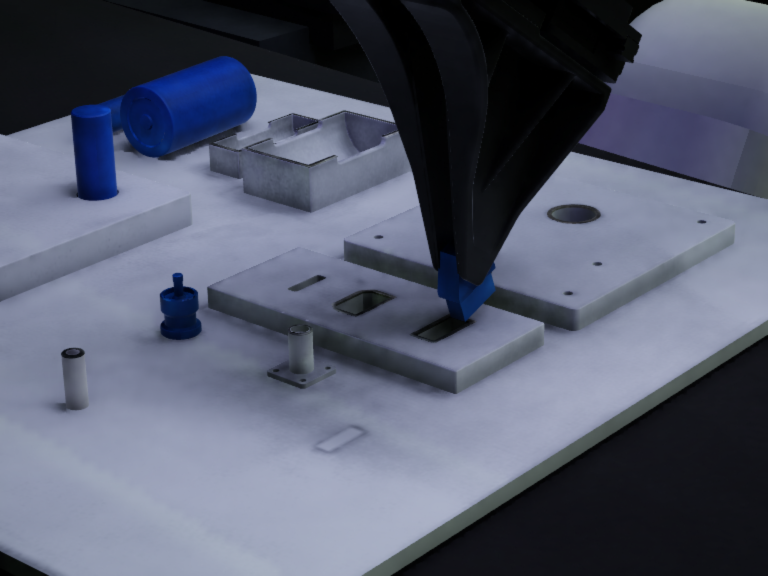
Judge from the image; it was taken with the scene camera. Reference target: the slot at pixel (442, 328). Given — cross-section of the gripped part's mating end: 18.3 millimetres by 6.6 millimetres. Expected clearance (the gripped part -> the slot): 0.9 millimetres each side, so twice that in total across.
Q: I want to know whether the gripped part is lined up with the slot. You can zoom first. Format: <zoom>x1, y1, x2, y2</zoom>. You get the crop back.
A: <zoom>370, 200, 570, 400</zoom>
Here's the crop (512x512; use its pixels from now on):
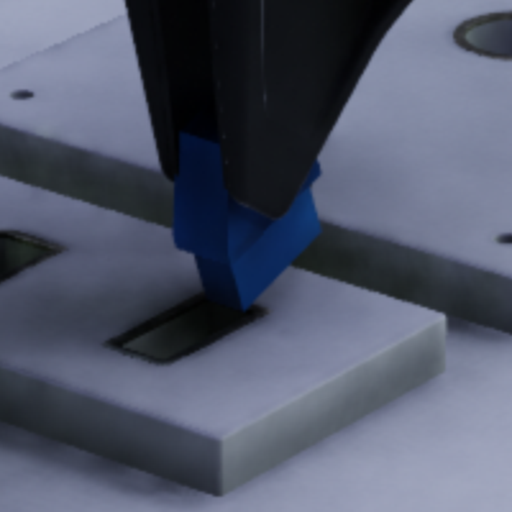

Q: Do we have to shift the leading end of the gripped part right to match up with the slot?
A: no

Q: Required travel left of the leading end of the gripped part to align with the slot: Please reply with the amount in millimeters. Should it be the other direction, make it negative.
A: 10.6

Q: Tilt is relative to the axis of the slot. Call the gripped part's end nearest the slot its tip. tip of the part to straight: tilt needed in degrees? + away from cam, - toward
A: -16°

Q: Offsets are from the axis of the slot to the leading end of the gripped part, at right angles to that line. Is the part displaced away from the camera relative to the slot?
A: Yes

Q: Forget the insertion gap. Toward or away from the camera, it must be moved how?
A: Toward the camera

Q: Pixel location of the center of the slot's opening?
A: x=186, y=328

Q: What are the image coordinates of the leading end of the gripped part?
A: x=264, y=265

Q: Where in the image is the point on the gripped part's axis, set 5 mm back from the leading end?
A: x=256, y=237

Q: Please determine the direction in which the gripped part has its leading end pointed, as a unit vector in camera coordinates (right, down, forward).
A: [0.24, 0.76, 0.60]

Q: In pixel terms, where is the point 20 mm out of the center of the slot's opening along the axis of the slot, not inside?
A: x=185, y=192

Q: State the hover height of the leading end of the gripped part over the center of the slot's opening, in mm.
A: 5.1 mm

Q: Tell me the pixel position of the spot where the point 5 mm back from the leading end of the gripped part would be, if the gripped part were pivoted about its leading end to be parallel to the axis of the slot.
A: x=264, y=231

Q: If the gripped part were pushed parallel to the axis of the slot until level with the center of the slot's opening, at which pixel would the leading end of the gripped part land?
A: x=264, y=299
